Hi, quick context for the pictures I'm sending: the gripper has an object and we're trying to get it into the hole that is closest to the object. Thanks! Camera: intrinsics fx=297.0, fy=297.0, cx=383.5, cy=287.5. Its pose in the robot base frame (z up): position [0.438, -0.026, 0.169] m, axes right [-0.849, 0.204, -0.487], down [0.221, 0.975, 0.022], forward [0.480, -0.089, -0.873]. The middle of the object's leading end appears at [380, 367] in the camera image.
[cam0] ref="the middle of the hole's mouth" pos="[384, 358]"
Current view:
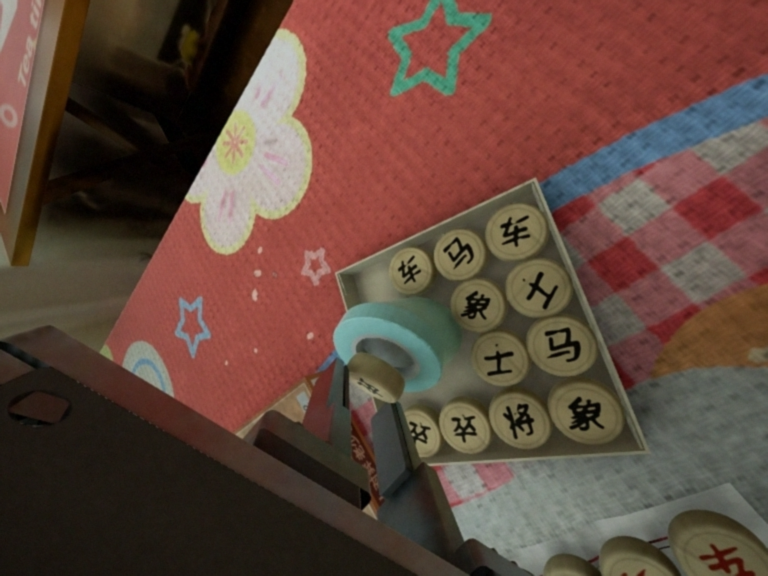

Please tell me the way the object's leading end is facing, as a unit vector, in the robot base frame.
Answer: [-0.33, -0.66, -0.68]
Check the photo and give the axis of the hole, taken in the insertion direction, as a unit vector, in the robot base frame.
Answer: [-0.10, -0.61, -0.78]
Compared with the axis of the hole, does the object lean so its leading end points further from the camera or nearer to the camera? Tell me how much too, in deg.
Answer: Nearer, 14 degrees
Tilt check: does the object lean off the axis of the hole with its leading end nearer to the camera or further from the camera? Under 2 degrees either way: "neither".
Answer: Nearer
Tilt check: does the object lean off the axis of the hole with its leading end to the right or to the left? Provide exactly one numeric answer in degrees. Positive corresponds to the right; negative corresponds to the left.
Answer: 6
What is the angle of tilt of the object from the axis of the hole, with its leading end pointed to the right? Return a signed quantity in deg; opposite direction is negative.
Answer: 6
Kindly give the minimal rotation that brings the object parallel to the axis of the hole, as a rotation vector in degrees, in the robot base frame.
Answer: [6, -11, 8]
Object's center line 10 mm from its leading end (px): [370, 386]
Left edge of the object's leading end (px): [356, 352]
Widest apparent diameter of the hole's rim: 63 px
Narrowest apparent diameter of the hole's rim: 34 px
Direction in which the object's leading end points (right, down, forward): [0.48, -0.73, 0.49]
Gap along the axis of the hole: 5.2 mm
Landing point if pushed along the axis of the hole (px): [384, 358]
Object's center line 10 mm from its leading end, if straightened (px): [373, 385]
